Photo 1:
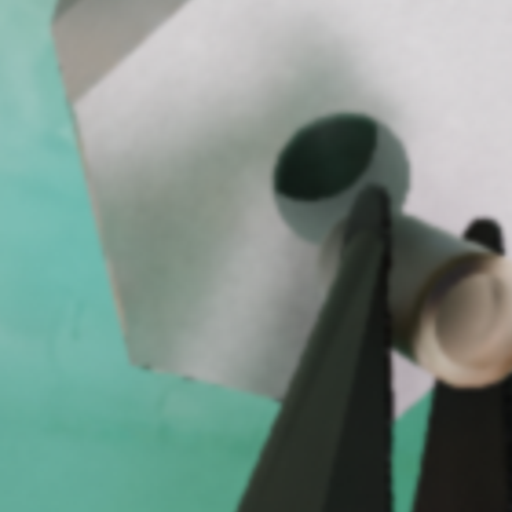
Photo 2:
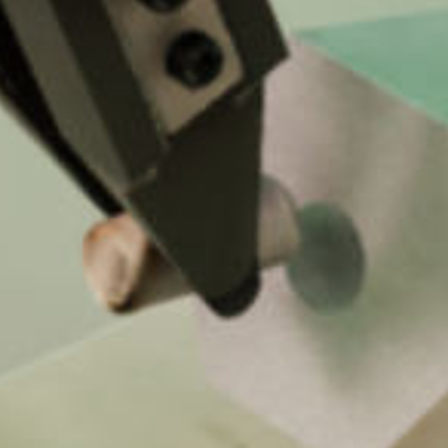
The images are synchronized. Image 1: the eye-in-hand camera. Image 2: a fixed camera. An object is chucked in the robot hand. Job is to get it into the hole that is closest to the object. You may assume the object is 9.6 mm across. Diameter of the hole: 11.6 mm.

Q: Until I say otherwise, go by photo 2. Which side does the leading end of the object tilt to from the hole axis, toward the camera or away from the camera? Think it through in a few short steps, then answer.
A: Leading end at [272, 218]
20 mm back along its center line: [113, 268]
If it were straight, that would be at [131, 243]
The difference has a component of 24.8 px away from the camera
At about 7.05 px/mm, that's 24.8 / 7.05 = 3.5 mm
Its tail end leans asin(3.5 / 20) = 10° that way, so its leading end points toward the camera
=> toward
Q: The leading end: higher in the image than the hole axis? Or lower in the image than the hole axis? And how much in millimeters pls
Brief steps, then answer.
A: Leading end at [272, 218], hole at [323, 258]
Gap along the axis ≈ 6.4 mm
Pushed straight in, it lands at [316, 210]
Its miss has a component of 48.6 px up in the image
Scale that way ≈ 9.88 px/mm
Offset = 48.6 / 9.88 = 4.9 mm
=> 4.9 mm higher
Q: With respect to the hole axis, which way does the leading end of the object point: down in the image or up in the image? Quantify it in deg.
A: 6° up
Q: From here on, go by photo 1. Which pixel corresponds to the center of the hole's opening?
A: [342, 181]
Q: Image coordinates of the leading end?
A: [370, 263]
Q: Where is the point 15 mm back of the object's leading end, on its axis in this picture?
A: [447, 304]
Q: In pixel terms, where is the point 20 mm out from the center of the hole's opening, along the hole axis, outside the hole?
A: [401, 266]
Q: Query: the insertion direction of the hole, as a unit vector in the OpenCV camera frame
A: [-0.15, -0.23, 0.96]
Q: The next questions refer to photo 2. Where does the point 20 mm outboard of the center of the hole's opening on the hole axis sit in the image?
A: [185, 284]
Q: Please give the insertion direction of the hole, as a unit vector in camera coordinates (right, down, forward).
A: [0.73, -0.16, 0.67]
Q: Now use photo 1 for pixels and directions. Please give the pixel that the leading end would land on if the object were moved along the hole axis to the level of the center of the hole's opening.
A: [353, 236]
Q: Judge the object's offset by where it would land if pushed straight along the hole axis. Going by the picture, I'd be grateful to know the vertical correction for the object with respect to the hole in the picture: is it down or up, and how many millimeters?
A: Up, 4.8 mm
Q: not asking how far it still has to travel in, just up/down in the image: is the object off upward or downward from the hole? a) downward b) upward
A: a
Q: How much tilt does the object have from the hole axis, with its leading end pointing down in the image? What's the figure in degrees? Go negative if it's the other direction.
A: +8
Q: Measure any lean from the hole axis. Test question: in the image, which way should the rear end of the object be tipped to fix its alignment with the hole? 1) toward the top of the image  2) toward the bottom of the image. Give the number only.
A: 2
